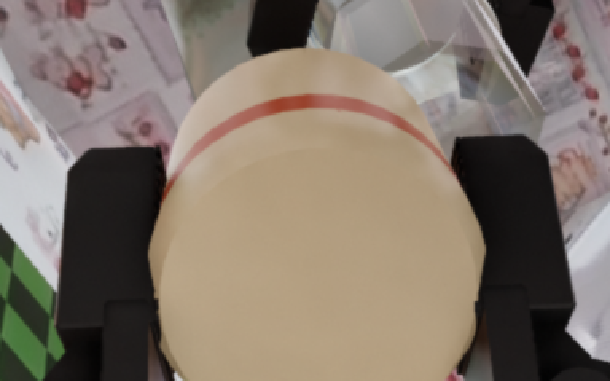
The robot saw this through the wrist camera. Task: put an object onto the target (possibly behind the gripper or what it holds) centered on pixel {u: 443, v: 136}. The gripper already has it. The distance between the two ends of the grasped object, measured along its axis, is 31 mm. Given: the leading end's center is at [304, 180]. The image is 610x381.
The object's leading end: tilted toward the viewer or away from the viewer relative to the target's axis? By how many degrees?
away, 6.1°
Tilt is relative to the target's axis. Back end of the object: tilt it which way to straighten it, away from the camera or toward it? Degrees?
Away from the camera, 6.1°
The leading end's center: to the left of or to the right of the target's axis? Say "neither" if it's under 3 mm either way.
left
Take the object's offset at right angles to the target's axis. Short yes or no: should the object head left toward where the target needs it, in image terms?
No
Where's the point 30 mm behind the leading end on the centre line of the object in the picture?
[318, 293]
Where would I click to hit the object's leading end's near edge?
[268, 52]
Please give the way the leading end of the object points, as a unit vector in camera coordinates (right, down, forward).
[-0.05, -0.30, 0.95]
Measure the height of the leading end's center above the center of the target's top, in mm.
10.6 mm
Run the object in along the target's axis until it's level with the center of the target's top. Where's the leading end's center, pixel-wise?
[299, 141]
